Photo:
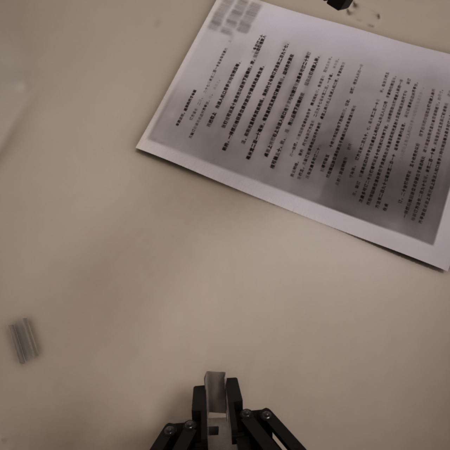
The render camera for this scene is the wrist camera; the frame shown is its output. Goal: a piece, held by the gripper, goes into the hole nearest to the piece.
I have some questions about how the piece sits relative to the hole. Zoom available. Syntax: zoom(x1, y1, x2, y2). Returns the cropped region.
zoom(180, 330, 300, 450)
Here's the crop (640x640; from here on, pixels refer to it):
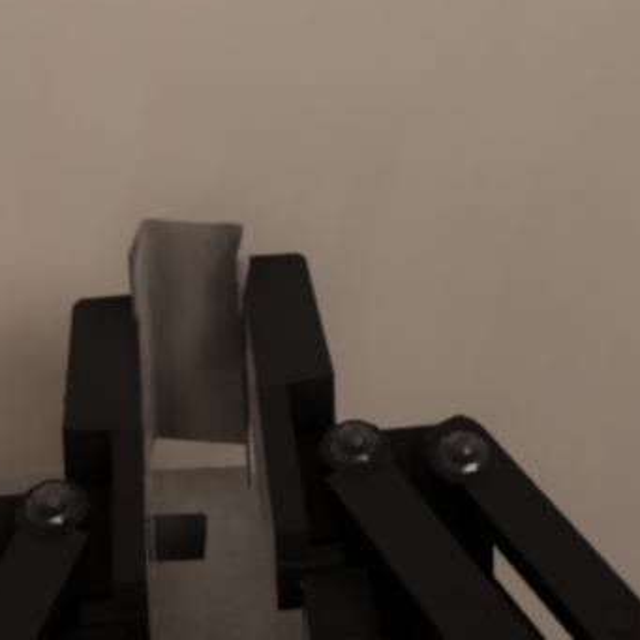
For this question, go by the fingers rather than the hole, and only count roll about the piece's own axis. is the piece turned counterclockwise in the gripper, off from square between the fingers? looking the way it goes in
no
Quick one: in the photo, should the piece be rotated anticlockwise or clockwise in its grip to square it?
It should be rotated anticlockwise in its grip.
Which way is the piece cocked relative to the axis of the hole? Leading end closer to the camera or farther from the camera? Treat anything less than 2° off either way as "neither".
farther
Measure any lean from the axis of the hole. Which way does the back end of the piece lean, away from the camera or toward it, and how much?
Toward the camera, 6.8 degrees.
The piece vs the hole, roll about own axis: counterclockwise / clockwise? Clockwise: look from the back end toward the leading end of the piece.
clockwise
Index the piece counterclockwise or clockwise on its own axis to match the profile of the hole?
counterclockwise
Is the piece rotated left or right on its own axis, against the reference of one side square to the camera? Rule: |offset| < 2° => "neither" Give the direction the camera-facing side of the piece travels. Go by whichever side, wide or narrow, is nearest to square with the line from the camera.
left
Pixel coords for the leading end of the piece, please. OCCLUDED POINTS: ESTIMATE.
[201, 460]
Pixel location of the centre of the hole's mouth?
[147, 538]
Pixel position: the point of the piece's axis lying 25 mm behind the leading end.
[190, 260]
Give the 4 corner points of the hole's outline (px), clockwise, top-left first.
[92, 517], [207, 512], [204, 559], [84, 564]
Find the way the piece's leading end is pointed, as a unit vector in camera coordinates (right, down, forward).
[0.05, 0.99, 0.15]
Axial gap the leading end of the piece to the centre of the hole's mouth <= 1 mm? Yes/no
no
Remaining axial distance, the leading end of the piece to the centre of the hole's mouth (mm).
8 mm
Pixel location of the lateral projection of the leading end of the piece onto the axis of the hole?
[142, 468]
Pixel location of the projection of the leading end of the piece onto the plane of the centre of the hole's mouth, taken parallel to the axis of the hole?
[205, 530]
